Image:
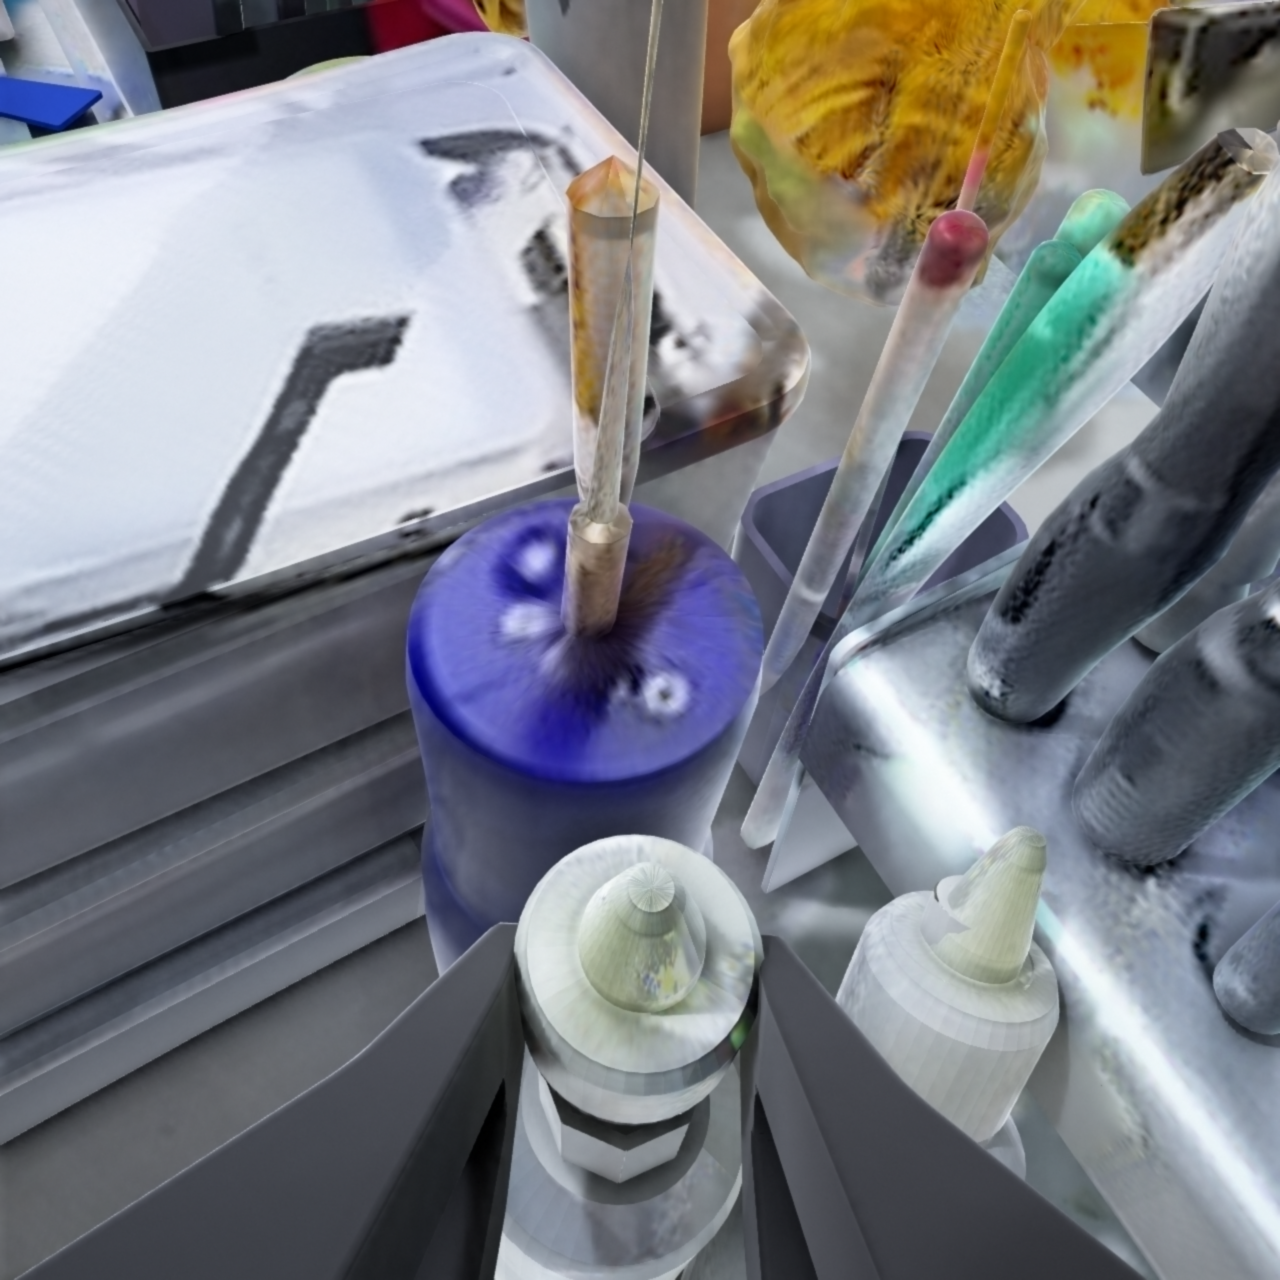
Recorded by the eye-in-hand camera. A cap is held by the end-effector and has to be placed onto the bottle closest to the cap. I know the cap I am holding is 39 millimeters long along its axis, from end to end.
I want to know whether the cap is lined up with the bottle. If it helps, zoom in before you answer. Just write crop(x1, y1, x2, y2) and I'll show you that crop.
crop(470, 750, 930, 1210)
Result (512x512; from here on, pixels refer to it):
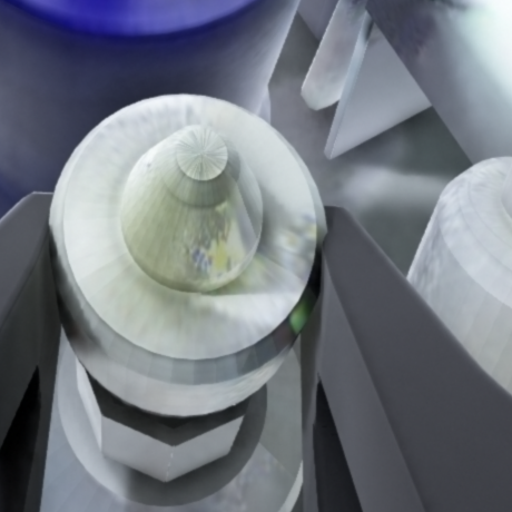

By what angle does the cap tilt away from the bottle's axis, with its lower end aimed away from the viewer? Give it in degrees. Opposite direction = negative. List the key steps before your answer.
If it were straight, the cap would be seen about 17° from end-on
It's seen about 13° from end-on
Its rear end leans 17 - 13 = 4° toward the viewer, so its lower end points away from the viewer
=> 4

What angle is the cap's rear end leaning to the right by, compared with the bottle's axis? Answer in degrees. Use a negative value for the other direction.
-1

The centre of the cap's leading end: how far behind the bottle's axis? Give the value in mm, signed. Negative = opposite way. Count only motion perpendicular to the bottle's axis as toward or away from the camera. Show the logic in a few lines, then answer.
Lower end at (177, 287), bottle at (172, 342)
Gap along the axis ≈ 4.4 mm
Pushed straight on, it lands at (175, 301)
Its miss has a component of 40.0 px away from the viewer
Scale that way ≈ 10.81 px/mm
Offset = 40.0 / 10.81 = 3.7 mm
=> 3.7

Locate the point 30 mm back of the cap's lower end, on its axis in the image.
(186, 188)

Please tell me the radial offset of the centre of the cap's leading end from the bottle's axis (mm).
3.7 mm
